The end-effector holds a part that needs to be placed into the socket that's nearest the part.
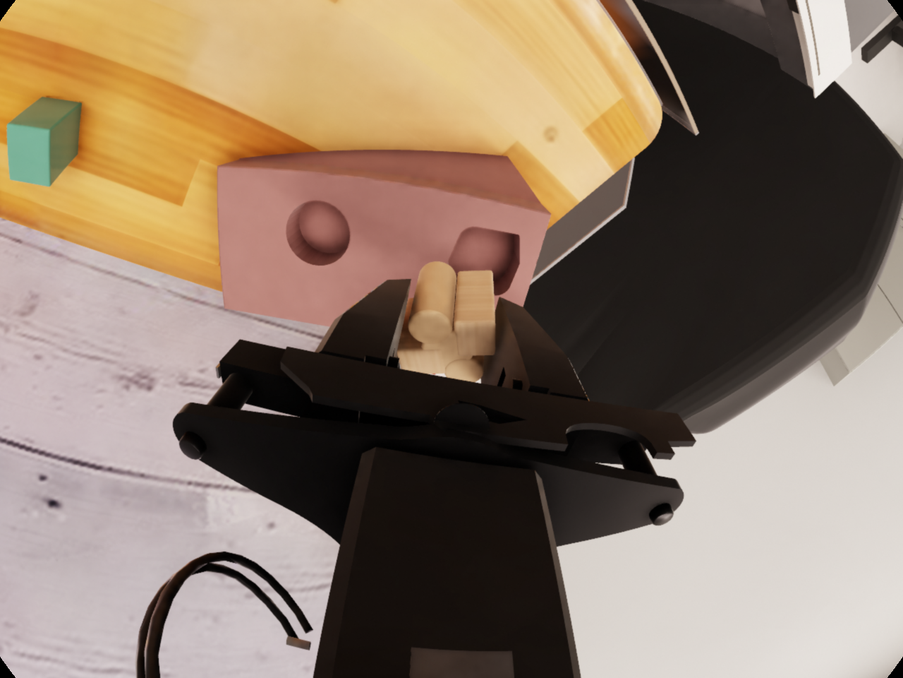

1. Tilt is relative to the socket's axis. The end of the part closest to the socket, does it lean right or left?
It leans right.
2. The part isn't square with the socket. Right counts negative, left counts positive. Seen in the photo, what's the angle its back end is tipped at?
4°
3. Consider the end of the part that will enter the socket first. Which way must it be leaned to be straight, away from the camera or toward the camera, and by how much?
Away from the camera, 10°
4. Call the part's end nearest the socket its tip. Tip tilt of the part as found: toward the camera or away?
As found, the tip is tilted 10° toward the camera.
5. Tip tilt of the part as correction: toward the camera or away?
As correction, the tip should be tilted 10° away from the camera.
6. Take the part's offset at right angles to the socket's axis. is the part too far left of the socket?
yes
